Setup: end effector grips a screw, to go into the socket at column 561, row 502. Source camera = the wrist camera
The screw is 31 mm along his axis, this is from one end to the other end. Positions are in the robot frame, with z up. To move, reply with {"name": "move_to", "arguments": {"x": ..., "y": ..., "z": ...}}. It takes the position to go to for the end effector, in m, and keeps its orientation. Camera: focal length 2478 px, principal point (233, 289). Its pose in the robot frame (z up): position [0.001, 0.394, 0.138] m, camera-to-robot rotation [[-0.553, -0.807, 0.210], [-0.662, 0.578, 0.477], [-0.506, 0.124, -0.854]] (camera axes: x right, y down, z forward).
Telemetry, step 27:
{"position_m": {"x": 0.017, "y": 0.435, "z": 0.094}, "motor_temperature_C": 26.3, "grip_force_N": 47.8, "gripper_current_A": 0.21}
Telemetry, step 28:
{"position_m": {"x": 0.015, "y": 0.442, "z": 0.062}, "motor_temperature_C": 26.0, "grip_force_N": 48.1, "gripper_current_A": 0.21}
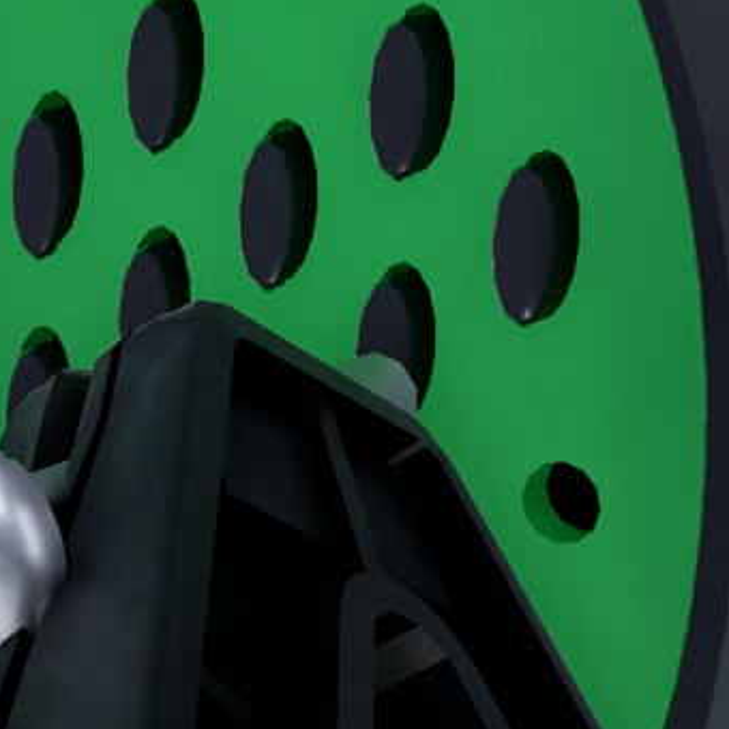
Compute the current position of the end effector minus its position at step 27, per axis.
{"x": -0.002, "y": 0.007, "z": -0.032}
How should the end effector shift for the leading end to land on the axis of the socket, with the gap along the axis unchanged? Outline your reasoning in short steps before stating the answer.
Now at {"x": 0.015, "y": 0.442, "z": 0.062}
Move by {"x": -0.006, "y": 0.008, "z": 0.000}
x: 0.015 - 0.006 = 0.009
y: 0.442 + 0.008 = 0.450
z: 0.062 + 0.000 = 0.062
Answer: {"name": "move_to", "arguments": {"x": 0.009, "y": 0.450, "z": 0.062}}
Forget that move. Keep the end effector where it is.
{"name": "move_to", "arguments": {"x": 0.015, "y": 0.442, "z": 0.062}}
